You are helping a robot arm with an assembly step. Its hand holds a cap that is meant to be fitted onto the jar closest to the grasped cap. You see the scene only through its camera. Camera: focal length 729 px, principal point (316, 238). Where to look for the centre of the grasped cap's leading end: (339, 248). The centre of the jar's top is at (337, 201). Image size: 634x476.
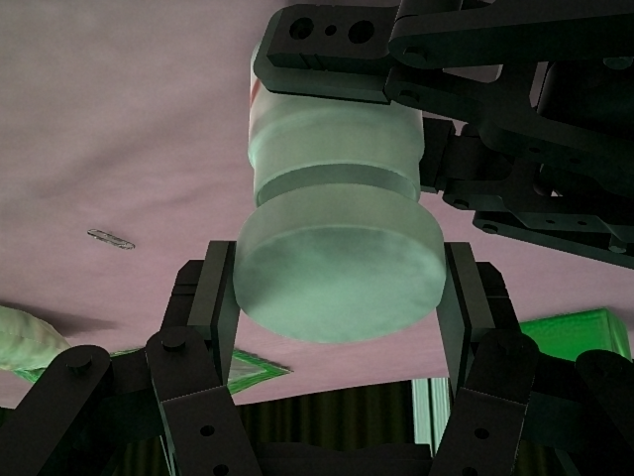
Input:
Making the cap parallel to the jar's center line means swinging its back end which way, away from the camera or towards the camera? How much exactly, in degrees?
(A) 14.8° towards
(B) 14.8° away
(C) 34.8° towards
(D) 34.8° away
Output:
B
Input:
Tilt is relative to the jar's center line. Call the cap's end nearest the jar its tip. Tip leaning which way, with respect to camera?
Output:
Away from the camera.
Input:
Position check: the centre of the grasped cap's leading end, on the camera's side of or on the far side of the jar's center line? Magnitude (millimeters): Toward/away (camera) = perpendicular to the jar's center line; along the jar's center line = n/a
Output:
camera's side, 2.3 mm
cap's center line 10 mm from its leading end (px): (340, 280)
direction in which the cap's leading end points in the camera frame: [0.00, -0.80, 0.60]
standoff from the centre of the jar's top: 14.9 mm
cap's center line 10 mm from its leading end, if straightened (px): (340, 284)
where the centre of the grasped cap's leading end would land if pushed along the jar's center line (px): (338, 197)
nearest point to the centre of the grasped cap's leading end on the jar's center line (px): (339, 252)
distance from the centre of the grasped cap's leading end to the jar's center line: 2.3 mm
